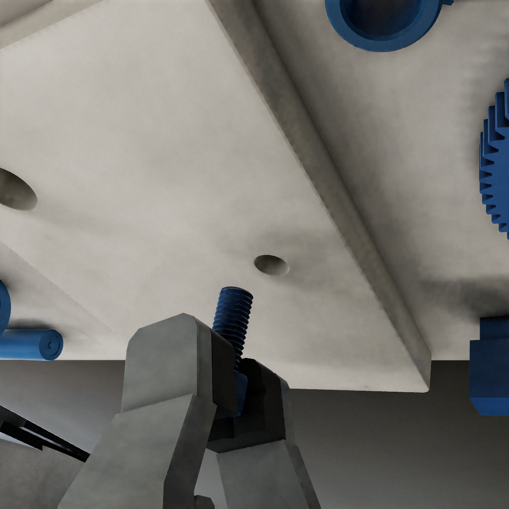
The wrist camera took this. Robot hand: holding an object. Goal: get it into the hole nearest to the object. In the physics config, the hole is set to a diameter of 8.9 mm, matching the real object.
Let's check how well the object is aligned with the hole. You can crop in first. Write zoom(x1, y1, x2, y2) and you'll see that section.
zoom(190, 190, 360, 360)
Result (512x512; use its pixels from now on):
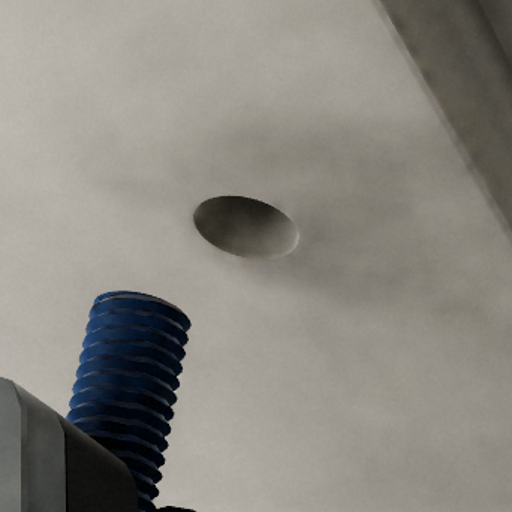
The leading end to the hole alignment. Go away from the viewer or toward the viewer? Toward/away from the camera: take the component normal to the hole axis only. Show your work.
Leading end at (141, 311), hole at (245, 230)
Gap along the axis ≈ 12.9 mm
Pushed straight in, it lands at (181, 184)
Its miss has a component of 26.3 px toward the viewer
Scale that way ≈ 6.46 px/mm
Offset = 26.3 / 6.46 = 4.1 mm
Final answer: Away
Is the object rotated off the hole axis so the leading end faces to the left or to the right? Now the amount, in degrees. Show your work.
Leading end at (141, 311)
10 mm back along its center line: (117, 427)
If it were straight, that would be at (108, 419)
The difference has a component of 10.7 px to the right
At about 12.94 px/mm, that's 10.7 / 12.94 = 0.8 mm
Its tail end leans asin(0.8 / 10) = 5° that way, so its leading end points to the left
Final answer: Left, 5°
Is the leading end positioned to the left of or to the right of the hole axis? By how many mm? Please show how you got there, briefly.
Leading end at (141, 311), hole at (245, 230)
Gap along the axis ≈ 12.9 mm
Pushed straight in, it lands at (181, 184)
Its miss has a component of 74.7 px to the left
Scale that way ≈ 11.64 px/mm
Offset = 74.7 / 11.64 = 6.4 mm
Final answer: Left, 6.4 mm
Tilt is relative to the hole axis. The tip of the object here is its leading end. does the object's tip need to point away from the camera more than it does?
yes
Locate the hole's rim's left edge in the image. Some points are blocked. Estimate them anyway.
(194, 215)
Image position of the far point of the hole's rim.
(236, 256)
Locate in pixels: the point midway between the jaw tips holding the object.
(76, 480)
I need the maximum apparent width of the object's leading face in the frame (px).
102 px
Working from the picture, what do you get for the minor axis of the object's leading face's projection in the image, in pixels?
41 px
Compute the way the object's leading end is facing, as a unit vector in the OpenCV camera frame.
[0.17, -0.86, 0.47]
